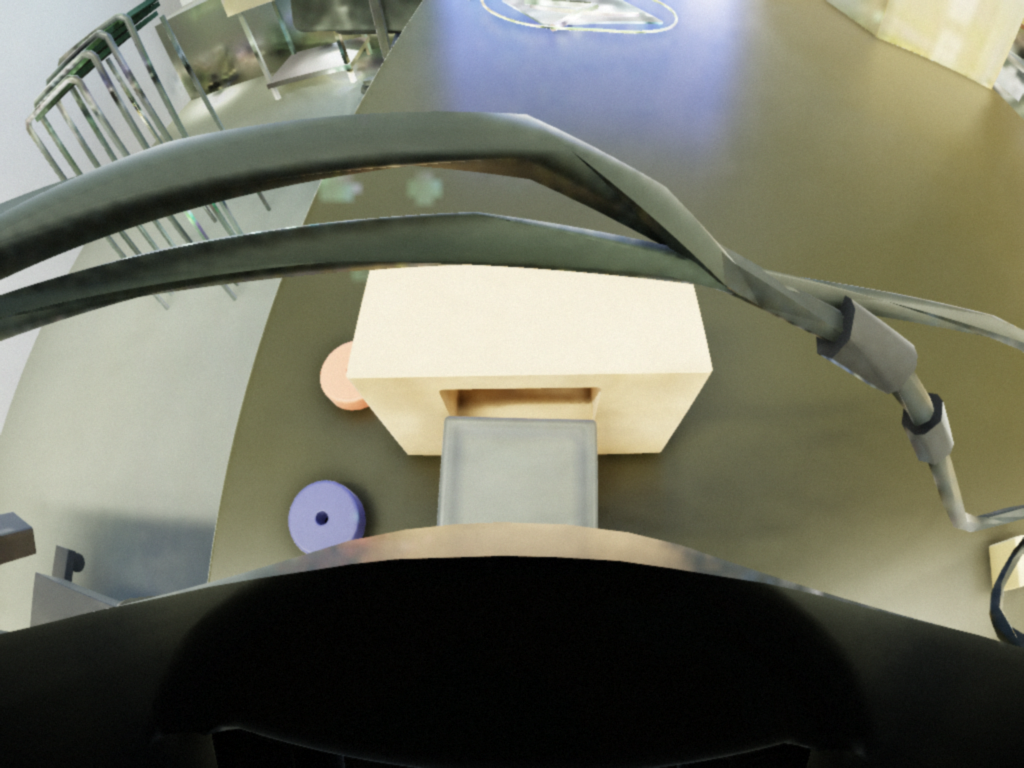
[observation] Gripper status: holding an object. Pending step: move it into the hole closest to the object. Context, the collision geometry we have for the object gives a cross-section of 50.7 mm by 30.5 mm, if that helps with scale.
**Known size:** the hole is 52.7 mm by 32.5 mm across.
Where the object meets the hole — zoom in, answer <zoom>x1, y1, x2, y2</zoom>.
<zoom>370, 290, 710, 630</zoom>
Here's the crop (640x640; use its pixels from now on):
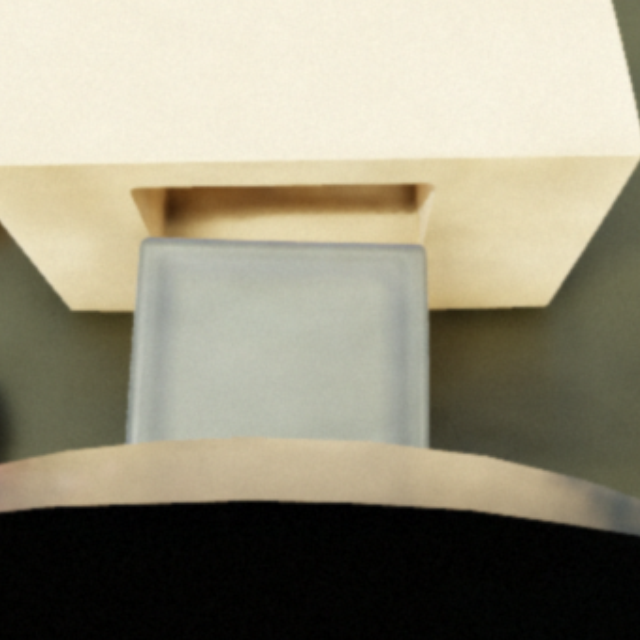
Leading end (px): (283, 261)
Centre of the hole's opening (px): (285, 224)
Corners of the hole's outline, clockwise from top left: (127, 187), (437, 182), (420, 256), (160, 258)
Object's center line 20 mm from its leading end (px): (280, 366)
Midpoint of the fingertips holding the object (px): (272, 581)
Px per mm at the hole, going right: 5.4
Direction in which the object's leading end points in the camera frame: [0.03, -0.93, 0.36]
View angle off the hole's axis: 66°
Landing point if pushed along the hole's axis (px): (283, 239)
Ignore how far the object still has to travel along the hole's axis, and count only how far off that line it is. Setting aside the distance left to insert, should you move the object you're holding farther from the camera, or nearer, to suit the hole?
Nearer
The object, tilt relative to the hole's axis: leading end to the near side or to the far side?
Near side
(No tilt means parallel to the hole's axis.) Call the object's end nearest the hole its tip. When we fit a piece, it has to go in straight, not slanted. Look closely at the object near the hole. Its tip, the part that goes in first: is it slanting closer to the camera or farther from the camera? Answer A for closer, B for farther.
A
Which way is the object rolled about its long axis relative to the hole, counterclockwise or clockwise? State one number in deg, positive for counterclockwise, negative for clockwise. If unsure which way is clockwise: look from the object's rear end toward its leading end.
-3
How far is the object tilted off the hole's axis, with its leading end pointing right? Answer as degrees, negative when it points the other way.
1
